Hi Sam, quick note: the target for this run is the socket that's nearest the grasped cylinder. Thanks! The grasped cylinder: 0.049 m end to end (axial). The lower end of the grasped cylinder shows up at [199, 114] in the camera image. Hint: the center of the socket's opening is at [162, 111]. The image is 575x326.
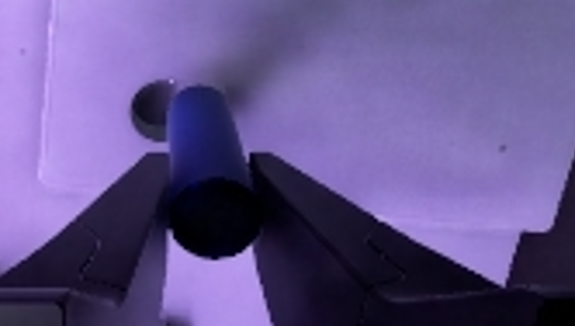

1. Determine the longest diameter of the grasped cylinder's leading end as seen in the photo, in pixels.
63 px
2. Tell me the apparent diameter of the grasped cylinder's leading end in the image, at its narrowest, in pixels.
59 px
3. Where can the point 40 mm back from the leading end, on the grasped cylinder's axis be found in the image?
[211, 192]
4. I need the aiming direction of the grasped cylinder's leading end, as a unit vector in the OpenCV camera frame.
[-0.01, -0.33, 0.94]
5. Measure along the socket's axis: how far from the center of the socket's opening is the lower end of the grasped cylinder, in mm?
Unclear at this size: roughly 0 to 15 mm. A closer look would help.
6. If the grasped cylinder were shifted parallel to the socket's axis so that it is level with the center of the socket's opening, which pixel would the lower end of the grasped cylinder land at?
[195, 105]
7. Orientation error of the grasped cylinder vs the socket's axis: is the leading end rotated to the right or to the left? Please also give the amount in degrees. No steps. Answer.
right, 4°
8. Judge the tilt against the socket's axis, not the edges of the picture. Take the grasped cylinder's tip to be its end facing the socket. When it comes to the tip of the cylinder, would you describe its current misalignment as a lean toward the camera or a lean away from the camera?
Toward
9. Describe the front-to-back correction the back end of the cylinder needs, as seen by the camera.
Leaning toward the camera
